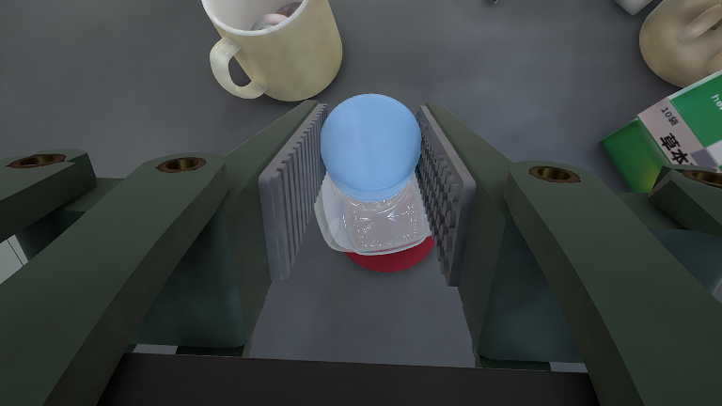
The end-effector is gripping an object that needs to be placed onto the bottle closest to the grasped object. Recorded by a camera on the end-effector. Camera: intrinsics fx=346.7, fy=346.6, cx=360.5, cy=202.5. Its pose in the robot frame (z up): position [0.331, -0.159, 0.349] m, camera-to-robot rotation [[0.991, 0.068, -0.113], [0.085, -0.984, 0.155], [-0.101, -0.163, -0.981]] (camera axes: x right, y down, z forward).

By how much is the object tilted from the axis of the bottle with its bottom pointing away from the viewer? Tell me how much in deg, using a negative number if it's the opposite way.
1.1

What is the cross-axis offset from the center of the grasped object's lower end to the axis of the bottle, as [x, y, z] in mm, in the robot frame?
[-0.4, -1.9, 0.0]

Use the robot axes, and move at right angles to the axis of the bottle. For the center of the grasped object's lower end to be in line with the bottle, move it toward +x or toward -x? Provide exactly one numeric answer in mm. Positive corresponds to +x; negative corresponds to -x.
-0.4

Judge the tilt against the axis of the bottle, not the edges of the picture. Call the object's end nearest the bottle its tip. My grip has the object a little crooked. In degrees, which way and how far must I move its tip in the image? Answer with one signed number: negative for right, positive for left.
-4.0°

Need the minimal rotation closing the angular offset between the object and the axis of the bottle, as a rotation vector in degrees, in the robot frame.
[0, -4, 0]

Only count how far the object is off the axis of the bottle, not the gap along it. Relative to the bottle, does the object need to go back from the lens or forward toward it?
Forward toward the lens, 1.6 mm.

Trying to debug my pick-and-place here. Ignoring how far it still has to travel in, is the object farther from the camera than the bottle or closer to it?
Farther

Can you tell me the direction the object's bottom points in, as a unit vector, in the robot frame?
[-0.07, -0.01, -1.00]

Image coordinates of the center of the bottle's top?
(371, 173)

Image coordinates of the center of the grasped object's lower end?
(370, 158)

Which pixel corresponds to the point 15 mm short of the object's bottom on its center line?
(370, 144)

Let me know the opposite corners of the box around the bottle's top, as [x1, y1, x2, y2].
[329, 132, 415, 216]

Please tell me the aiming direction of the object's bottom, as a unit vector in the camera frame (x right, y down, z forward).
[0.03, 0.16, 0.99]

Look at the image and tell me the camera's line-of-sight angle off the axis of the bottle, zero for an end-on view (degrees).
14.8°

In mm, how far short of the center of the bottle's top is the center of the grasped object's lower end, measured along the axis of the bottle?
Unclear when looking along the axis: about 12 to 26 mm. A look from the side would help.

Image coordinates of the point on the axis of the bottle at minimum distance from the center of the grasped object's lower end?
(369, 163)

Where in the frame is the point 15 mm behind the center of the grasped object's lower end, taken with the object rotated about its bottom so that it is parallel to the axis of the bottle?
(367, 144)

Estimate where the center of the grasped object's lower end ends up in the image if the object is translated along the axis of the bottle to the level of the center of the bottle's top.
(373, 168)

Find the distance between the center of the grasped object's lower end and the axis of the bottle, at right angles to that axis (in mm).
1.9 mm
